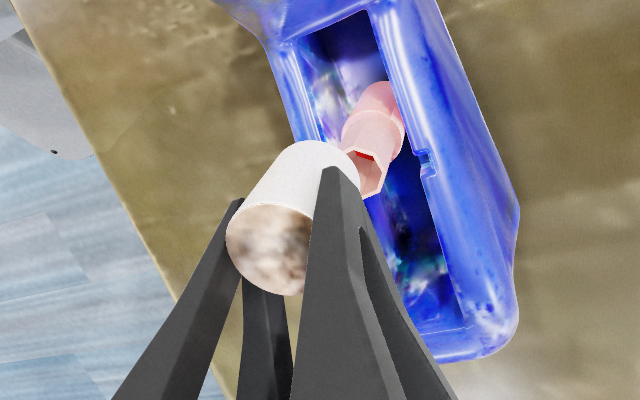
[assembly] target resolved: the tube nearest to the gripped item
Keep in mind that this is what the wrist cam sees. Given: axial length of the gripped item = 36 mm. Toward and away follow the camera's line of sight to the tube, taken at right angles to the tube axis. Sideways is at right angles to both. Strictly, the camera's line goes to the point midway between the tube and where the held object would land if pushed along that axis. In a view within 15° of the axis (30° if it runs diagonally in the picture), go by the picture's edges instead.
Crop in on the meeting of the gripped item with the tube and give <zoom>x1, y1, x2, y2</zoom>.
<zoom>180, 20, 460, 300</zoom>
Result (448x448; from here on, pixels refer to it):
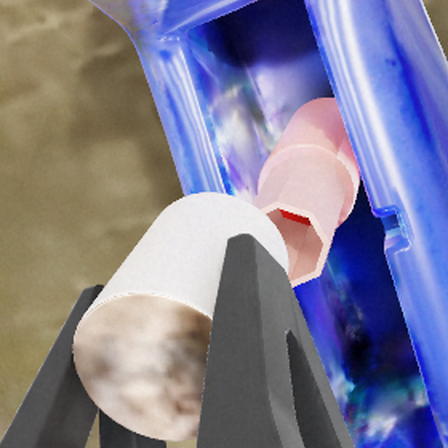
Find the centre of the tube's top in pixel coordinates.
(282,246)
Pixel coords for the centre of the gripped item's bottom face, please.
(218,258)
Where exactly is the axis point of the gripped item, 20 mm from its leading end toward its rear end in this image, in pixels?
(187,315)
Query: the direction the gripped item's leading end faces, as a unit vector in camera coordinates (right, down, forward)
[0.24, -0.48, 0.84]
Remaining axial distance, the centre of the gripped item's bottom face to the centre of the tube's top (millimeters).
31.1 mm
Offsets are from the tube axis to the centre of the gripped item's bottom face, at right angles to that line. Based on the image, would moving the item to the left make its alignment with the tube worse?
Yes
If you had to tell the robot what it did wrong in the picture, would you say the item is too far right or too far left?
I'd say it's too far left.
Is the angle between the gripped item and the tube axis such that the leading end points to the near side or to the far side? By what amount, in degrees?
near side, 1°
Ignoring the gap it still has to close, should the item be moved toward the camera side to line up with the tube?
No
